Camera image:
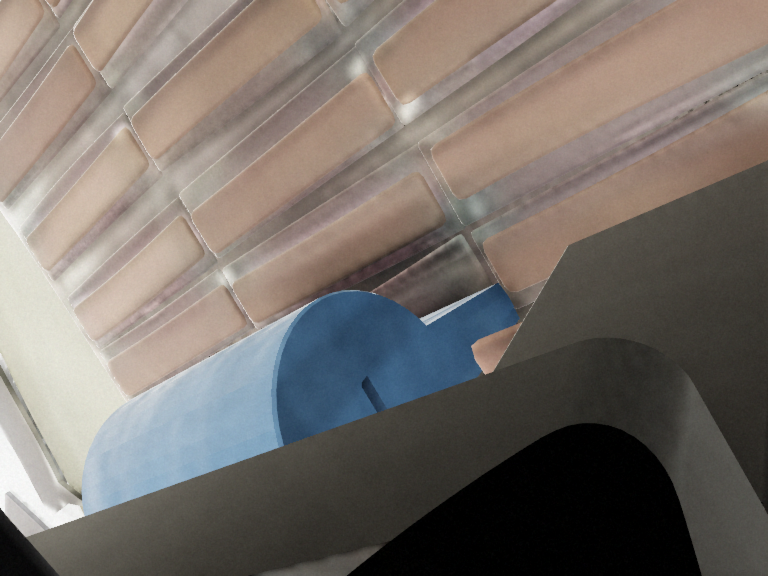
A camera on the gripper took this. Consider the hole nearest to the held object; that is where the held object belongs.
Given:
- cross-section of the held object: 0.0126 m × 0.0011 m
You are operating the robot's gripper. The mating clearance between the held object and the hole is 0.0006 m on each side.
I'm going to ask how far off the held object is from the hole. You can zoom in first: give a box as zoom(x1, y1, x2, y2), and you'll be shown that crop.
zoom(300, 260, 610, 570)
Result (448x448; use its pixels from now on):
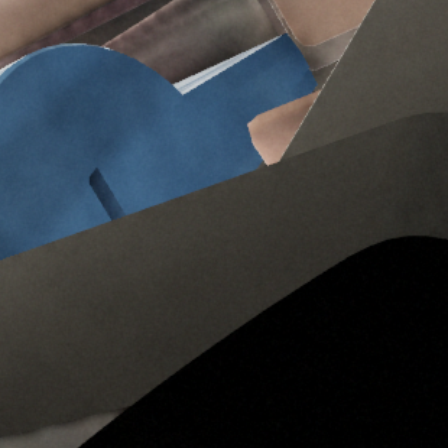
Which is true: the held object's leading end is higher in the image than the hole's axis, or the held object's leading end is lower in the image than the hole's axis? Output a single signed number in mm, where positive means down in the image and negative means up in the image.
0.3
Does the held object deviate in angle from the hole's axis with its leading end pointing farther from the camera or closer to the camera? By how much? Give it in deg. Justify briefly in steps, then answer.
If it were straight, the held object would be seen about 52° from end-on
It's seen about 61° from end-on
Its back end leans 61 - 52 = 9° farther from the camera, so its leading end points closer to the camera
Final answer: Closer, 9 degrees
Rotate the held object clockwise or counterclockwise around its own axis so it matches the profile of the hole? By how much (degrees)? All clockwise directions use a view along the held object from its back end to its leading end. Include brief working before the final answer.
Across its leading end, its midline runs from (240, 127) to (305, 222)
Matched to the hole, that would run from (244, 121) to (301, 229)
So it's rolled about 12° counterclockwise
Final answer: Clockwise, 12 degrees
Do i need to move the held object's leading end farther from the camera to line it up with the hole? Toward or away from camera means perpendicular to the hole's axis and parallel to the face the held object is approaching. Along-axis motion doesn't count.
Yes
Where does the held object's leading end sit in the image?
(273, 175)
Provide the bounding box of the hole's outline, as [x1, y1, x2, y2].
[89, 168, 162, 279]
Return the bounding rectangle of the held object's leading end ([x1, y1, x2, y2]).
[240, 127, 307, 221]
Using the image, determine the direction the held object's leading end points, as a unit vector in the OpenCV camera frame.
[-0.77, 0.35, 0.54]
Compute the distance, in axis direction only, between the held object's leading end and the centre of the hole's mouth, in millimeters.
22.8 mm
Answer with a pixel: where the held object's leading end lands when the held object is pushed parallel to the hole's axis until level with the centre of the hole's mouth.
(112, 233)
